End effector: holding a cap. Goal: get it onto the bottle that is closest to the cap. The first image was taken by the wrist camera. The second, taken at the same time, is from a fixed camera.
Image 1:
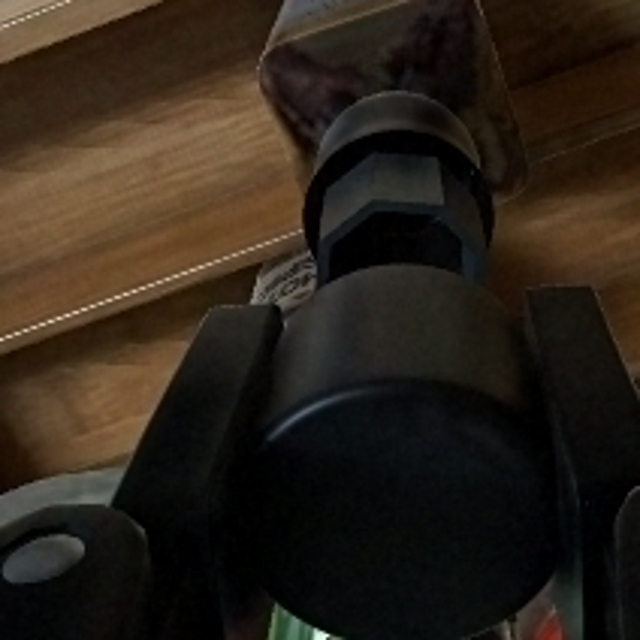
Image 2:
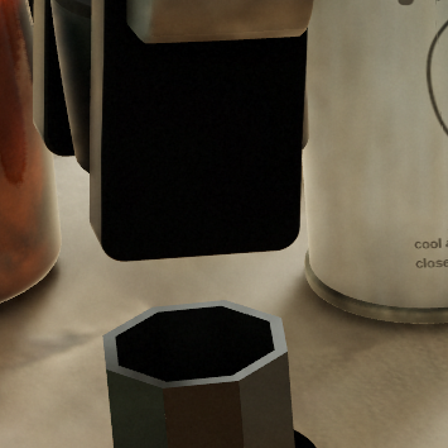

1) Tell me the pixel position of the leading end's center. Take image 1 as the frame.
(403, 382)
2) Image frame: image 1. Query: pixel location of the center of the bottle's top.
(400, 279)
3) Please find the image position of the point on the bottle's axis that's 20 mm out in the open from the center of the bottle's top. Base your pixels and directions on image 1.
(403, 371)
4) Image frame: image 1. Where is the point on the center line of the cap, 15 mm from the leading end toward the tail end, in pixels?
(402, 482)
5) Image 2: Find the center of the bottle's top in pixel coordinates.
(194, 343)
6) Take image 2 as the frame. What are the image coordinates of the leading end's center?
(191, 142)
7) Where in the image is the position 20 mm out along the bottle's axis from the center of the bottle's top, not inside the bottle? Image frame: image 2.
(180, 180)
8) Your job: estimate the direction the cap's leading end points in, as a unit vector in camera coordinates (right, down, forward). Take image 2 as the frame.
[0.07, 0.90, 0.43]
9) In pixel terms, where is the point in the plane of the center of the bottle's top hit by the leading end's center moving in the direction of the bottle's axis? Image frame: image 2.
(208, 341)
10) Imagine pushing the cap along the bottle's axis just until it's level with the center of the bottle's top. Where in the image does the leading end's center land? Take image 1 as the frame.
(400, 267)
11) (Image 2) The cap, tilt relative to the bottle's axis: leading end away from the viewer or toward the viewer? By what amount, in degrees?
1 degree toward
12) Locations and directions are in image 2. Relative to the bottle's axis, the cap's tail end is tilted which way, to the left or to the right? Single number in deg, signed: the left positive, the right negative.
0
